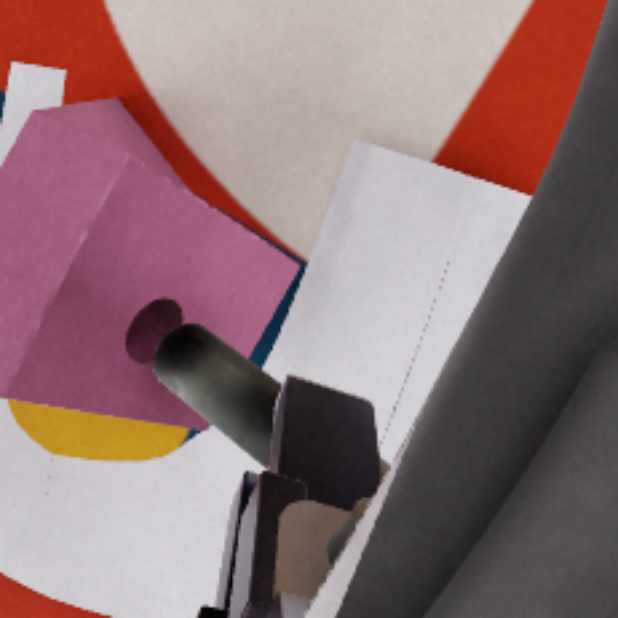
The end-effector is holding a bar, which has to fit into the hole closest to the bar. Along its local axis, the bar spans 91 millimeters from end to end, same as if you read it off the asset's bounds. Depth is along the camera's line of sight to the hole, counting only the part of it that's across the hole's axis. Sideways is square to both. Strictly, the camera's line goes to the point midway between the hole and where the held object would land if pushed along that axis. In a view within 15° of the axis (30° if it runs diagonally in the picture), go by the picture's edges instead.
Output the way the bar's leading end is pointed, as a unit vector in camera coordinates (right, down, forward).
[-0.71, -0.52, 0.47]
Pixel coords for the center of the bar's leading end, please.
(170, 344)
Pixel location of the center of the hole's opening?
(155, 331)
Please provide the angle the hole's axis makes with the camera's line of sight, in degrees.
51 degrees
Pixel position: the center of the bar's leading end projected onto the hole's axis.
(167, 339)
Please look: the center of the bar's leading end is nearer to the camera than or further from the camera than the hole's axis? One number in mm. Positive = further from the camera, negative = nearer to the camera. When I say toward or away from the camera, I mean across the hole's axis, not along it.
2
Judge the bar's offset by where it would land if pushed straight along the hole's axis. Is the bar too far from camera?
Yes
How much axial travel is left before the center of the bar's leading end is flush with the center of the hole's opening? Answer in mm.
4 mm
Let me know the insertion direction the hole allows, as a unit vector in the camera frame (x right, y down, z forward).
[-0.71, -0.47, 0.52]
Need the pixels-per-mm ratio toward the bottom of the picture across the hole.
4.4
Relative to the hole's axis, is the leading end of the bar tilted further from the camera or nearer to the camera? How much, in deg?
nearer, 4 degrees
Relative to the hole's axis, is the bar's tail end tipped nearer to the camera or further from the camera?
further
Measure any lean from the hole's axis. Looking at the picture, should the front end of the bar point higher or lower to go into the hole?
lower
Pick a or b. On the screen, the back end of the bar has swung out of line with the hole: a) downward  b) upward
a
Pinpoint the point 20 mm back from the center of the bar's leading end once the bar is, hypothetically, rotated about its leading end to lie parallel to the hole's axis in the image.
(232, 388)
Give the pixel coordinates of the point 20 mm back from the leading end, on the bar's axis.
(232, 393)
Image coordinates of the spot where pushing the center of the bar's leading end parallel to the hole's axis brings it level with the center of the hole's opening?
(158, 335)
